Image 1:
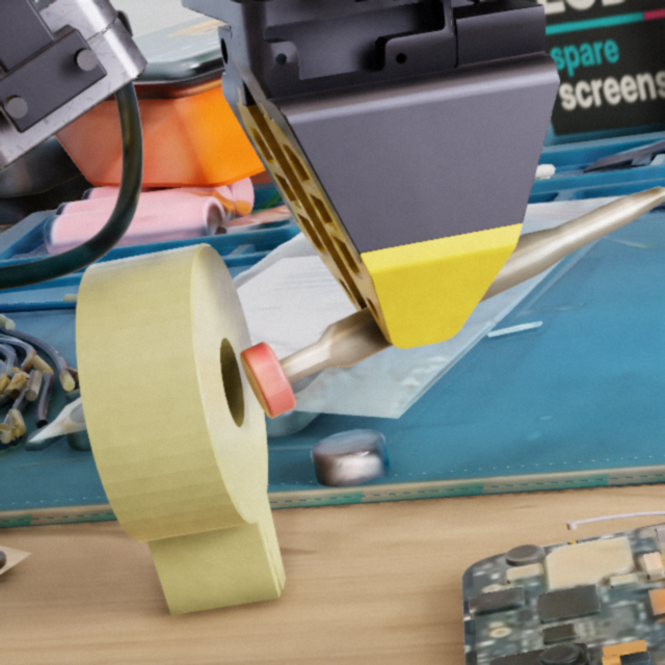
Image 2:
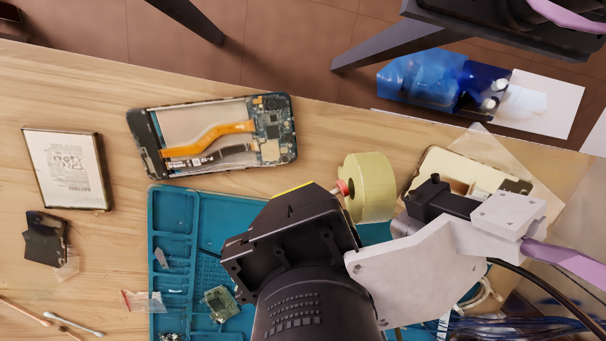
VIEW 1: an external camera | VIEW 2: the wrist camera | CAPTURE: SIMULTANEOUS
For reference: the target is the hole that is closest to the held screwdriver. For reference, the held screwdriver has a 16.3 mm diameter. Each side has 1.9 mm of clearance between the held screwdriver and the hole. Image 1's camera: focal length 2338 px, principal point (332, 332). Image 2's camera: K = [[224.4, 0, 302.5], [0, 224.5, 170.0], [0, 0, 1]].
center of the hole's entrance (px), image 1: (232, 382)
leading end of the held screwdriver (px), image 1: (254, 386)
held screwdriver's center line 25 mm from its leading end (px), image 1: (355, 338)
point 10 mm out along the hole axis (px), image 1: (276, 374)
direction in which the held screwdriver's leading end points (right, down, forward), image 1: [-0.89, 0.42, -0.15]
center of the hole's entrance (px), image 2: (351, 188)
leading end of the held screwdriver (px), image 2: (345, 186)
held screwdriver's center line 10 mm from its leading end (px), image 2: (335, 191)
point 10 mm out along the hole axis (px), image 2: (340, 189)
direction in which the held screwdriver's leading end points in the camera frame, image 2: [0.88, -0.46, 0.09]
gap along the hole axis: 5.1 mm
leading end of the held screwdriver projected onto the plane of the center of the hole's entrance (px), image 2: (351, 186)
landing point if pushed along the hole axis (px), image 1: (232, 390)
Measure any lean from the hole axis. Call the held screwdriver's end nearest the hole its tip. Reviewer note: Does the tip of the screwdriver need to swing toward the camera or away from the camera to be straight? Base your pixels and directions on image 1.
The tip needs to swing 18° away from the camera.
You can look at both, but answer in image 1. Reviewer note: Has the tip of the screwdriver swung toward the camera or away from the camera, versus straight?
The tip has swung 18° toward the camera.
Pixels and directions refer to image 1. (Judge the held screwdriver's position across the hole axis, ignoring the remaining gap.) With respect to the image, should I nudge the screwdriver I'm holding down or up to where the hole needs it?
up
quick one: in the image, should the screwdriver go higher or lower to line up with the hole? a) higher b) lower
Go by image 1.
a
